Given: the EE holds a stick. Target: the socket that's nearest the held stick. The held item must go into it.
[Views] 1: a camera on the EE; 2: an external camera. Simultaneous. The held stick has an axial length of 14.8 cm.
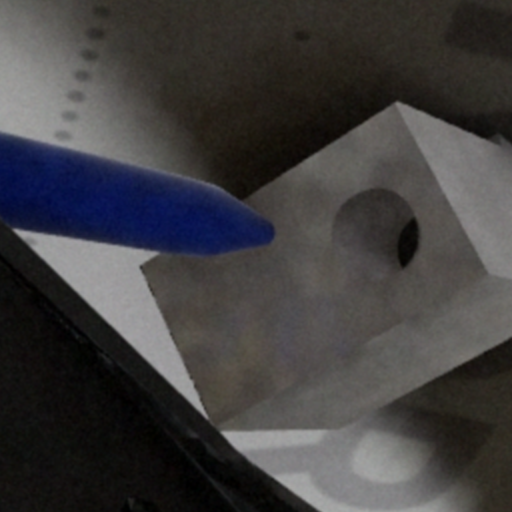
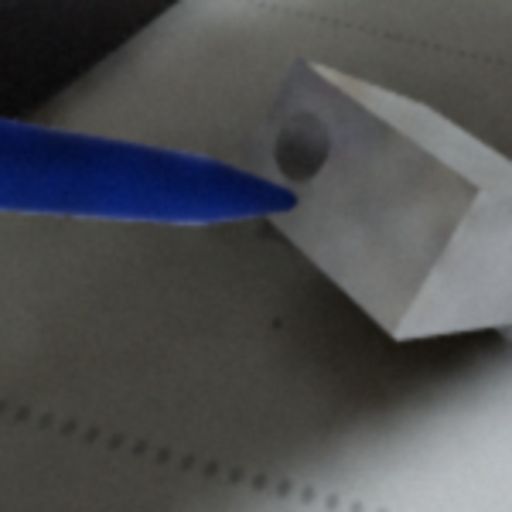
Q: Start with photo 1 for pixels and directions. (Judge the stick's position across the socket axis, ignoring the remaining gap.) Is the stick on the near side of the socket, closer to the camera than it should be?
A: No
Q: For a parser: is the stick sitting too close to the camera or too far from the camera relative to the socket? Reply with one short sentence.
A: It is too far from the camera.
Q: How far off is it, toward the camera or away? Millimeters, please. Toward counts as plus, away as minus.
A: -8 mm
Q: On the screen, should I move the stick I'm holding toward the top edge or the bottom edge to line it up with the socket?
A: top
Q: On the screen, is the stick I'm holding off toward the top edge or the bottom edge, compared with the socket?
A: bottom
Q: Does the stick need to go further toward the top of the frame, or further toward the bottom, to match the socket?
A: Further toward the top
